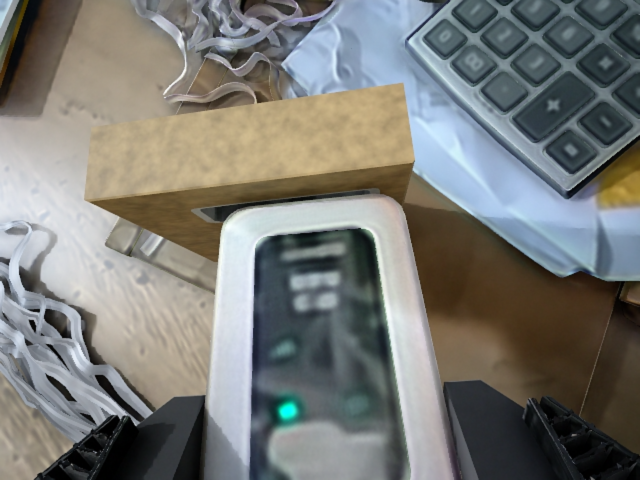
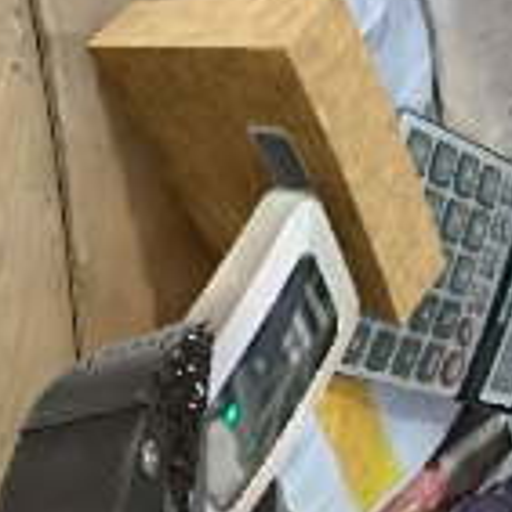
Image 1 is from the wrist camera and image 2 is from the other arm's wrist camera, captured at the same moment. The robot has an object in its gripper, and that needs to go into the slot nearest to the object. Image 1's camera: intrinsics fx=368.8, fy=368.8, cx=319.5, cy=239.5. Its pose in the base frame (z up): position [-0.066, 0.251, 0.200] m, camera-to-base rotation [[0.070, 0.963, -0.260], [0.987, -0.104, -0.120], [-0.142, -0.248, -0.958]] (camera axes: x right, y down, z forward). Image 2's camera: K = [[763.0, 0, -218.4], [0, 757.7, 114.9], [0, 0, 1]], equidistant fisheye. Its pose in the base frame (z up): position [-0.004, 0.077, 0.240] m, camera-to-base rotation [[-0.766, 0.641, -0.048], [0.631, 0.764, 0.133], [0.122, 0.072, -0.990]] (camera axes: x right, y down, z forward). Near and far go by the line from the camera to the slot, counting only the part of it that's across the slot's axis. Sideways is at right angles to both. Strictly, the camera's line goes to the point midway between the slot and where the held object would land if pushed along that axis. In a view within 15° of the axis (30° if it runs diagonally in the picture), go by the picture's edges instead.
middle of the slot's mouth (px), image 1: (287, 207)
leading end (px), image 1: (311, 208)
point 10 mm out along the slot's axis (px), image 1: (288, 232)
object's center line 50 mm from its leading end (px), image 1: (320, 355)
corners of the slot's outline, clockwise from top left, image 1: (197, 208), (371, 188), (371, 205), (216, 222)
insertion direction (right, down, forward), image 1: [-0.07, -0.96, 0.26]
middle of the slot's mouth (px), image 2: (306, 211)
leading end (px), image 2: (323, 247)
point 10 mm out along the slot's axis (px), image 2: (287, 234)
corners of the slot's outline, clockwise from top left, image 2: (250, 131), (288, 137), (354, 286), (319, 273)
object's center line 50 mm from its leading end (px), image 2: (246, 381)
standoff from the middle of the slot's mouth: 4 mm
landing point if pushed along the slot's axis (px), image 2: (330, 238)
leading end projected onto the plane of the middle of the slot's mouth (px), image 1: (311, 198)
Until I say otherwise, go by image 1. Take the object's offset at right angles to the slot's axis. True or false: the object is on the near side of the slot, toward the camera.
True
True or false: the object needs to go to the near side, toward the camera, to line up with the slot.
False
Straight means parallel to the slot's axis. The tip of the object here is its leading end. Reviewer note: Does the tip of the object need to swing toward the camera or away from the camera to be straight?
The tip needs to swing 13° toward the camera.
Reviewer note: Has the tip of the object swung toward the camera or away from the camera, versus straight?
The tip has swung 13° away from the camera.
